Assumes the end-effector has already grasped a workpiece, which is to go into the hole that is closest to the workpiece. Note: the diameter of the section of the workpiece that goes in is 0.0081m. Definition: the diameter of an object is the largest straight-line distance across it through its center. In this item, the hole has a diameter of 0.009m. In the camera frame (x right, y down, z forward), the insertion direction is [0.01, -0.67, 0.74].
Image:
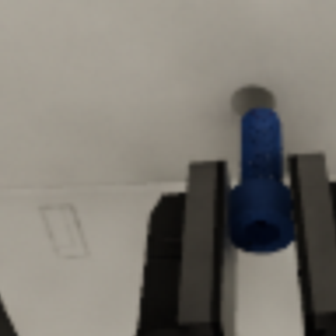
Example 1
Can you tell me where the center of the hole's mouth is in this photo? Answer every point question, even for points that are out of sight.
(253, 103)

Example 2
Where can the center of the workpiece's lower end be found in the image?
(261, 122)

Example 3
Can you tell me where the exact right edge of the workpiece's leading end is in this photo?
(281, 122)

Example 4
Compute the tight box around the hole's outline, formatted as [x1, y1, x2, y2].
[231, 86, 274, 119]

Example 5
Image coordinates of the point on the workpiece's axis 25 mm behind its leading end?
(261, 219)

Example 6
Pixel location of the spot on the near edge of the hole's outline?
(253, 86)

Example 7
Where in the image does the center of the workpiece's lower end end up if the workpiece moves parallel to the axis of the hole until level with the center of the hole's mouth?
(261, 110)

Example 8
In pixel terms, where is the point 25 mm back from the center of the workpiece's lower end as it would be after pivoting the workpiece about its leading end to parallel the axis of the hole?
(258, 216)

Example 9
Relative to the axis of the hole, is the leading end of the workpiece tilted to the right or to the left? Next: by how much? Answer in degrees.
Left, 1 deg

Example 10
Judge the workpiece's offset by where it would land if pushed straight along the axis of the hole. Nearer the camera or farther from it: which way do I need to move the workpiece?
Nearer the camera.

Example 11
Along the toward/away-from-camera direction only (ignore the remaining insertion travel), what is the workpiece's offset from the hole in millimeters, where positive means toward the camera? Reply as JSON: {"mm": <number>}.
{"mm": -2.1}

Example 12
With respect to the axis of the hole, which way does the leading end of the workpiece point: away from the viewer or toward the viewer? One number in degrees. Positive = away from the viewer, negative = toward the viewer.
-2

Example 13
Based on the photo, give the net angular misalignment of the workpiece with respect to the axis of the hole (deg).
3 deg
